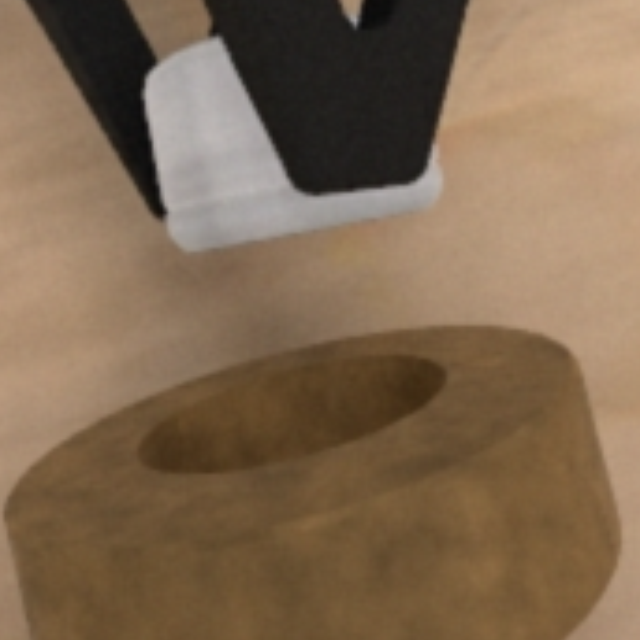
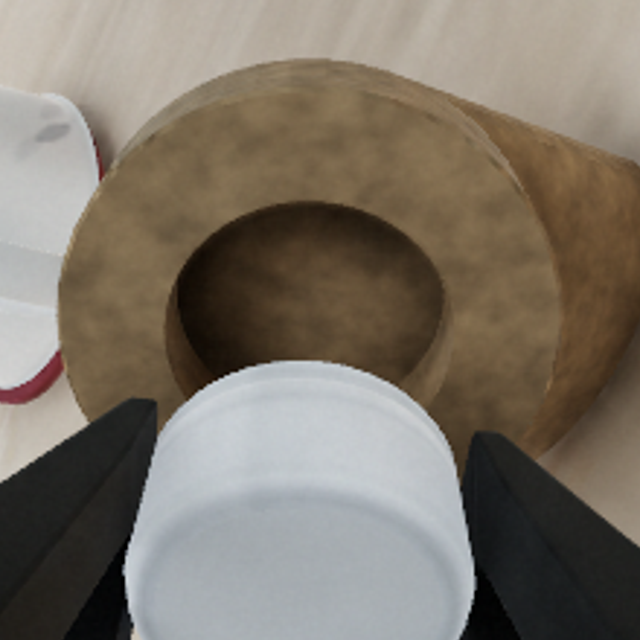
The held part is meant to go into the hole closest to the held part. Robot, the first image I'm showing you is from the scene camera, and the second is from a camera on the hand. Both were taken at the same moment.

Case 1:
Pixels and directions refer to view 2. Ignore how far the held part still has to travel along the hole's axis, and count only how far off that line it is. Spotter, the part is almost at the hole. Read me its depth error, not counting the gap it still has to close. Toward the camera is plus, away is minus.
-8 mm

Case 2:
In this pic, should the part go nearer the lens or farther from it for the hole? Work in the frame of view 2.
Nearer

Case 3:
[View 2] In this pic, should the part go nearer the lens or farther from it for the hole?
Nearer

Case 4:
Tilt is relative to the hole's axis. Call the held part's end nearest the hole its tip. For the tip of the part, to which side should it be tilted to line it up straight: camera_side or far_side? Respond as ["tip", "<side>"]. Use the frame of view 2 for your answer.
["tip", "far_side"]

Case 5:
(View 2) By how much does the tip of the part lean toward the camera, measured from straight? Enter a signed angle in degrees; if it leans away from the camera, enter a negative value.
4°
